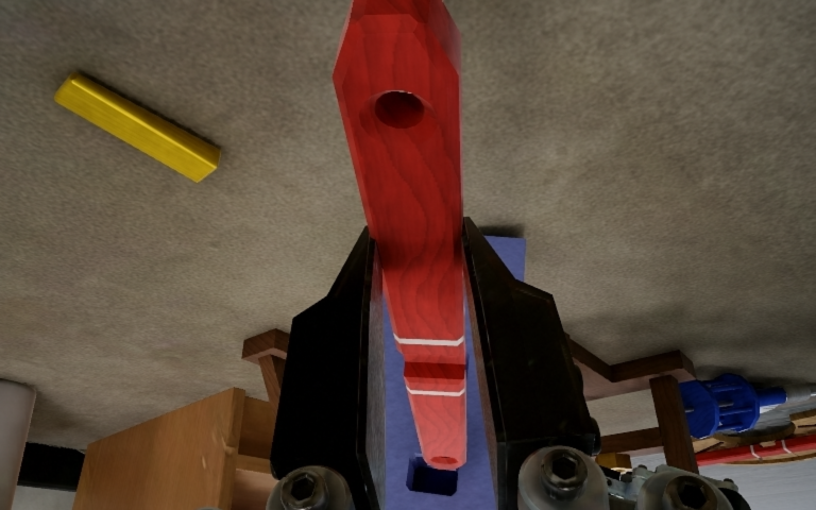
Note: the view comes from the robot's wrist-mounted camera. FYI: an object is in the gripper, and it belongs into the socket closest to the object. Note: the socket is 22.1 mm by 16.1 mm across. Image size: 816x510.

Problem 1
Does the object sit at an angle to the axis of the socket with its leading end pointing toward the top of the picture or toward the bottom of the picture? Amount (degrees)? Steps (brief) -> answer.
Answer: Leading end at [446, 456]
50 mm back along its center line: [441, 420]
If it were straight, that would be at [442, 427]
The difference has a component of 6.3 px toward the top of the picture
At about 2.7 px/mm, that's 6.3 / 2.7 = 2.3 mm
Its back end leans asin(2.3 / 50) = 3° that way, so its leading end points toward the bottom of the picture
Answer: down, 3°

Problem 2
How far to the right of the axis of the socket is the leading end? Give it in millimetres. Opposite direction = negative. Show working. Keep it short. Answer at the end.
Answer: Leading end at [446, 456], socket at [432, 474]
Gap along the axis ≈ 3.3 mm
Pushed straight in, it lands at [446, 458]
Its miss has a component of 14.1 px to the right
Scale that way ≈ 2.26 px/mm
Offset = 14.1 / 2.26 = 6.2 mm
Answer: 6.2

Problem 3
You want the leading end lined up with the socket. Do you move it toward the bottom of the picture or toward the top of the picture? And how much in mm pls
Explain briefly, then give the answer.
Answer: Leading end at [446, 456], socket at [432, 474]
Gap along the axis ≈ 3.3 mm
Pushed straight in, it lands at [446, 458]
Its miss has a component of 15.9 px toward the top of the picture
Scale that way ≈ 2.35 px/mm
Offset = 15.9 / 2.35 = 6.8 mm
Answer: down, 6.8 mm

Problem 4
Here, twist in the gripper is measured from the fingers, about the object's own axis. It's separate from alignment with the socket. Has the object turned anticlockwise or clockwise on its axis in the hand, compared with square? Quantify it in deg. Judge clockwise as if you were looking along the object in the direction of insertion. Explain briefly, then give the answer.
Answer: Across its leading end, its midline runs from [434, 455] to [457, 457]
Square in the fingers, that would run from [434, 457] to [457, 455]
So it's rolled about 8° clockwise
Answer: clockwise, 8°

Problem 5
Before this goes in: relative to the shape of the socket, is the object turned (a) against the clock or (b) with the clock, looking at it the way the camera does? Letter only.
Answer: a
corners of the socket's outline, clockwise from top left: [410, 452], [459, 458], [455, 496], [405, 490]
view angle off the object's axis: 15°
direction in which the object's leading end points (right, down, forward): [0.08, 0.54, 0.84]
